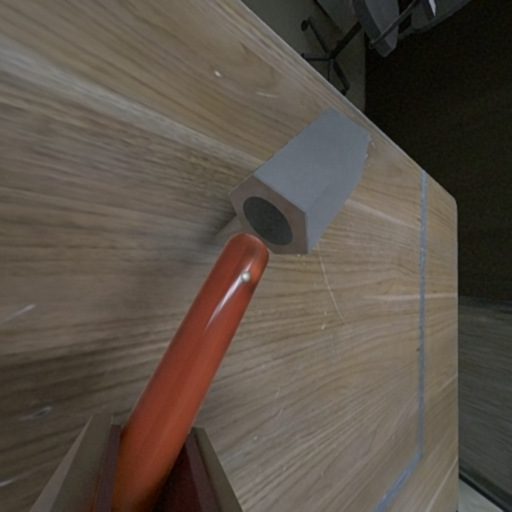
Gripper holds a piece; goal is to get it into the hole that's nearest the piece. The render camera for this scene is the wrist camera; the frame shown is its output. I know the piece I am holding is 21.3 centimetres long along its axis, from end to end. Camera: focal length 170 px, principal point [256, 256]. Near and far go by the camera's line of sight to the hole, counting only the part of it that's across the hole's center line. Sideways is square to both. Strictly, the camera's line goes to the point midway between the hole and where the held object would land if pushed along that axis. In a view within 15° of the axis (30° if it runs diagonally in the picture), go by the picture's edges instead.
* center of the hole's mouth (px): [266, 223]
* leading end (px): [254, 239]
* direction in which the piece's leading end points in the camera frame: [0.40, -0.83, 0.38]
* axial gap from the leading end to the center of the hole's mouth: 6 mm
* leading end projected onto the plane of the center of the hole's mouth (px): [265, 227]
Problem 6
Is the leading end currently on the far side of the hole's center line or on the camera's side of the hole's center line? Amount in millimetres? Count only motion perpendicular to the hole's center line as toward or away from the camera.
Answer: far side, 2 mm
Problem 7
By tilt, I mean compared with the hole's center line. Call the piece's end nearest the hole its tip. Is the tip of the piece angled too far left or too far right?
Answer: Too far left
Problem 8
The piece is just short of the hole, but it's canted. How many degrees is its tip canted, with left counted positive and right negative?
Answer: +14°
